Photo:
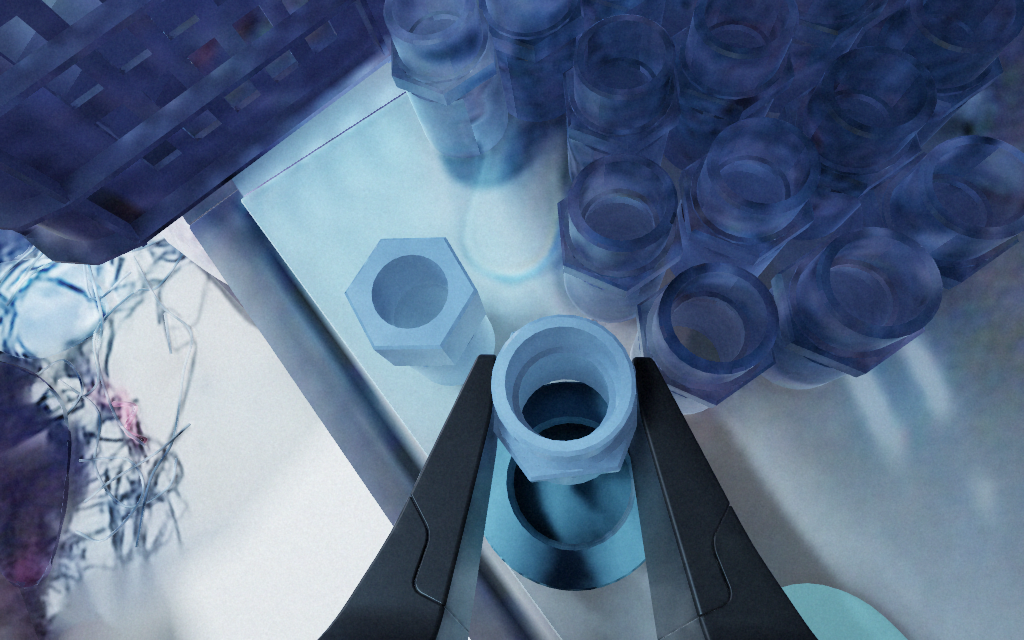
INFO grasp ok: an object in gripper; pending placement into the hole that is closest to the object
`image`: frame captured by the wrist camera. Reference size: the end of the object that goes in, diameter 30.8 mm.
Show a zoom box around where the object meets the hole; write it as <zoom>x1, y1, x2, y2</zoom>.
<zoom>360, 270, 710, 620</zoom>
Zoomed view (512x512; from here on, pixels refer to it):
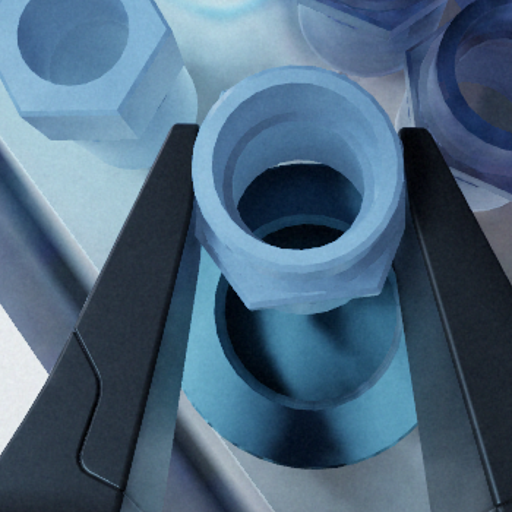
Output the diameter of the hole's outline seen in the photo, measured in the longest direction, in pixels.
196
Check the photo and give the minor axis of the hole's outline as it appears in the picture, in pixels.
188
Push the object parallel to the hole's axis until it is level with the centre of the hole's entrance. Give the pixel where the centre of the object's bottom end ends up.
[301, 227]
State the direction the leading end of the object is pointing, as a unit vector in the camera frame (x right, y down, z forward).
[0.10, 0.30, 0.95]
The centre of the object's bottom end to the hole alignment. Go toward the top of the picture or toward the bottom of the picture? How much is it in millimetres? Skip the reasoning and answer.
15 mm down
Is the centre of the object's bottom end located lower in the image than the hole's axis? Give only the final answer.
no
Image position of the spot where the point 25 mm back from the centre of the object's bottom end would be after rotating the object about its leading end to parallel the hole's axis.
[297, 211]
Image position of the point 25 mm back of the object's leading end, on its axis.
[299, 204]
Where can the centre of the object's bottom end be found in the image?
[301, 226]
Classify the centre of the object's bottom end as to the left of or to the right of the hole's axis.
left
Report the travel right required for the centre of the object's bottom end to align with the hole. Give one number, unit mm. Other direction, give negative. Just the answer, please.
1
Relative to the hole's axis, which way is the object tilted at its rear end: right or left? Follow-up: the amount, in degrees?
1° right
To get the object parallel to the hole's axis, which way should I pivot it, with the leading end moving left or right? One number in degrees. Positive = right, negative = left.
1
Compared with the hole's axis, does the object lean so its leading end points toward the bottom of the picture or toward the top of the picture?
down
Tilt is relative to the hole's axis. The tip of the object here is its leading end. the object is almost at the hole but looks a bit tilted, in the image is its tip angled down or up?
its tip is angled down.
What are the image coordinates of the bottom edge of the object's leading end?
[303, 314]
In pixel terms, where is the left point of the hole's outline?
[213, 309]
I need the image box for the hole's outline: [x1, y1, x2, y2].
[214, 215, 403, 409]
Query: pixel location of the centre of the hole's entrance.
[307, 309]
